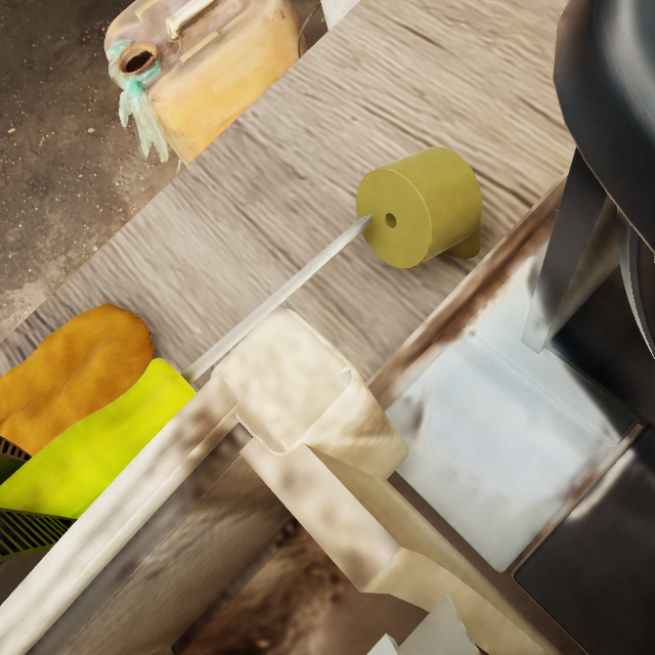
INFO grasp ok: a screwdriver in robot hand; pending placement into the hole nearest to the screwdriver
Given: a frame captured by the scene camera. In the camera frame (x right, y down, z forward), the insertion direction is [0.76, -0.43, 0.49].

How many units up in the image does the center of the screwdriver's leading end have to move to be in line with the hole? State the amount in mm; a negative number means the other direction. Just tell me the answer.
-4.8
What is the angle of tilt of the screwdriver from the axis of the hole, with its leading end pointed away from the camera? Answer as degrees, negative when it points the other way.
-9
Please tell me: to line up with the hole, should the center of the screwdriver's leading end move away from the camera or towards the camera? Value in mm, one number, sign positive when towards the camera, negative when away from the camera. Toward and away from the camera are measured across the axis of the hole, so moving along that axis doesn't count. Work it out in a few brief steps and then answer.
Leading end at (372,215), hole at (390,220)
Gap along the axis ≈ 1.2 mm
Pushed straight in, it lands at (374,214)
Its miss has a component of 12.8 px away from the camera
Scale that way ≈ 1.62 px/mm
Offset = 12.8 / 1.62 = 7.9 mm
=> 7.9
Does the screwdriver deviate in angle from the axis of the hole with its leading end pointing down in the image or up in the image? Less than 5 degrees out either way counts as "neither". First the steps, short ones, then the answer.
Leading end at (372,215)
50 mm back along its center line: (283,293)
If it were straight, that would be at (272,261)
The difference has a component of 33.9 px down in the image
At about 2.74 px/mm, that's 33.9 / 2.74 = 12.4 mm
Its rear end leans asin(12.4 / 50) = 14° that way, so its leading end points up in the image
=> up
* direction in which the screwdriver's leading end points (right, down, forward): [0.70, -0.65, 0.31]
